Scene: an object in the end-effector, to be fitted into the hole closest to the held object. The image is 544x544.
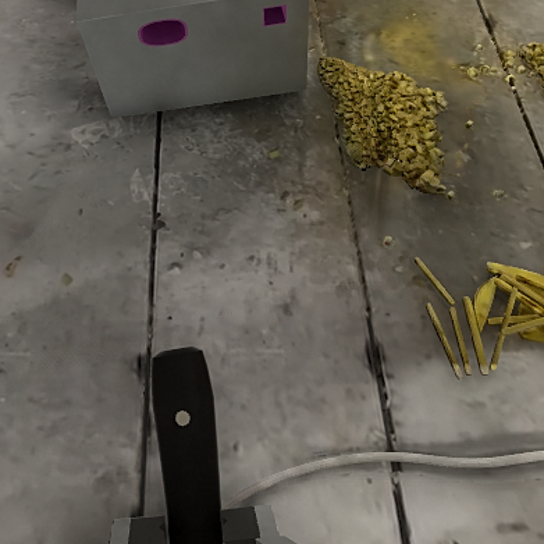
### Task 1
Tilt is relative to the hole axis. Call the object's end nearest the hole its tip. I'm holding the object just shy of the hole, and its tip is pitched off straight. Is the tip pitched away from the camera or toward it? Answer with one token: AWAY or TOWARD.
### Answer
TOWARD

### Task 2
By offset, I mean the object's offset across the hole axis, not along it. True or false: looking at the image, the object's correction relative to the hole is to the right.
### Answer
True

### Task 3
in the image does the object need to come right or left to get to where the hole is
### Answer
right

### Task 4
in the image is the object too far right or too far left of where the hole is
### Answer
too far left

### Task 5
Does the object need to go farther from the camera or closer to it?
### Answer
Closer to the camera, by 3.6 mm.

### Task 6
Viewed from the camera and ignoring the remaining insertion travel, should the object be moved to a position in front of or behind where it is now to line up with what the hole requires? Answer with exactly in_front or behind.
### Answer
in_front
